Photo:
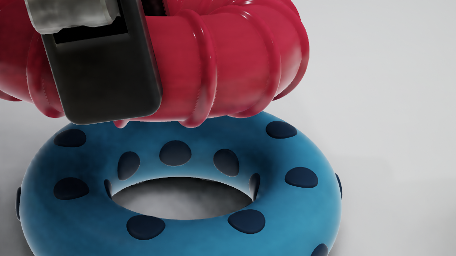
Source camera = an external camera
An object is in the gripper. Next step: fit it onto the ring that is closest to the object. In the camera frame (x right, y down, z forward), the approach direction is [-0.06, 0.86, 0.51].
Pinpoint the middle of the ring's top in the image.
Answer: [182, 154]

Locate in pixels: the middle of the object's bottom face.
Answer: [133, 84]

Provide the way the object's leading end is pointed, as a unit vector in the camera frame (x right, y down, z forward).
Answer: [-0.09, 0.94, 0.33]

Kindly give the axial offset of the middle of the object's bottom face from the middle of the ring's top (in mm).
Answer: 23

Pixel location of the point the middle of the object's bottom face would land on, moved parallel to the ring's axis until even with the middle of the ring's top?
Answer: [134, 152]

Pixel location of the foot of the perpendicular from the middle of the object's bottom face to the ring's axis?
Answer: [184, 87]

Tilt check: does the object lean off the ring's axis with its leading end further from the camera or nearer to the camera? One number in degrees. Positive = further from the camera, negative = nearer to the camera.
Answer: -11

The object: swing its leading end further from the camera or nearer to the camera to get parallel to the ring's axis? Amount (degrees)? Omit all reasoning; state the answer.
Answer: 11 degrees further

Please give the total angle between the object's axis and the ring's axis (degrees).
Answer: 11
